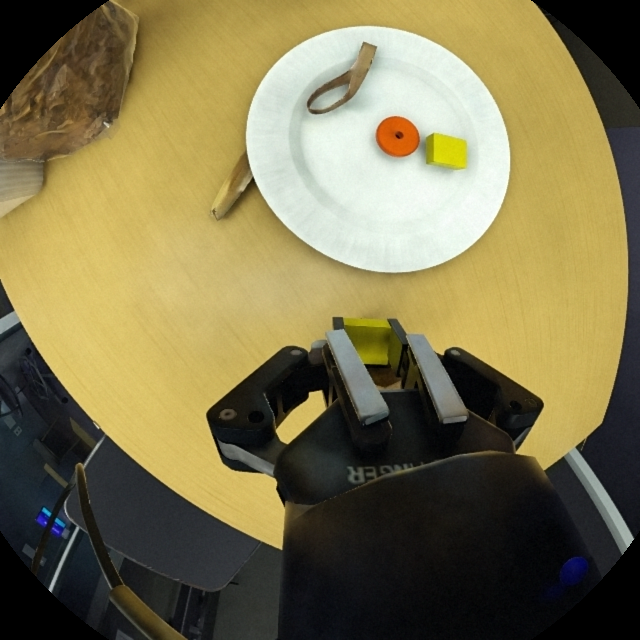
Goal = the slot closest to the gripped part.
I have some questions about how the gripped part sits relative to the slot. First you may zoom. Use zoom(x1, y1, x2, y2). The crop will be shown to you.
zoom(280, 290, 420, 430)
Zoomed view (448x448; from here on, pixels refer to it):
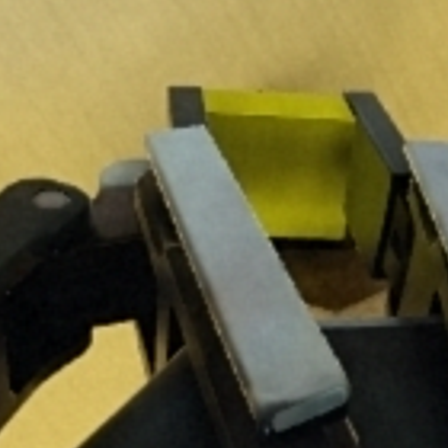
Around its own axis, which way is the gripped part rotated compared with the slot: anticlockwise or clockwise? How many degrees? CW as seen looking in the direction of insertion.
Clockwise, 6 deg
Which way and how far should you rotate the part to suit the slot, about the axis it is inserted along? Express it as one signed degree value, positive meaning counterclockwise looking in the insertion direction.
+6°
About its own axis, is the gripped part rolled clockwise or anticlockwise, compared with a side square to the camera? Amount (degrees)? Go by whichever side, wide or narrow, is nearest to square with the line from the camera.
Anticlockwise, 6 deg
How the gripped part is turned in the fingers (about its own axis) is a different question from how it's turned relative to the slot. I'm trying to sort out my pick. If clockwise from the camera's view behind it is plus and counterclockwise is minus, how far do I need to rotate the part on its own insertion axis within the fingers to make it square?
-6°
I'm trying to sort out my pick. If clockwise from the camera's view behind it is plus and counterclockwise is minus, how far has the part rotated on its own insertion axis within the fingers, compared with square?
6°
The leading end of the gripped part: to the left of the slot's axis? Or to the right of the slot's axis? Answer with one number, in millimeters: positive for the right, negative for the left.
-9
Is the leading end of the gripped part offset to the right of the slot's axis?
No
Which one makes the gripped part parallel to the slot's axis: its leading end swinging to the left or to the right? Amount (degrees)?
0 deg
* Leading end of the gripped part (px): (265, 221)
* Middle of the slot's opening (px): (308, 231)
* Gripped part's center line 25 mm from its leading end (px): (276, 112)
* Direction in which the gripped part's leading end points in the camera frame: [-0.02, 0.92, 0.39]
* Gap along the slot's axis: 2 mm
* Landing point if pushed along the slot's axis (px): (264, 231)
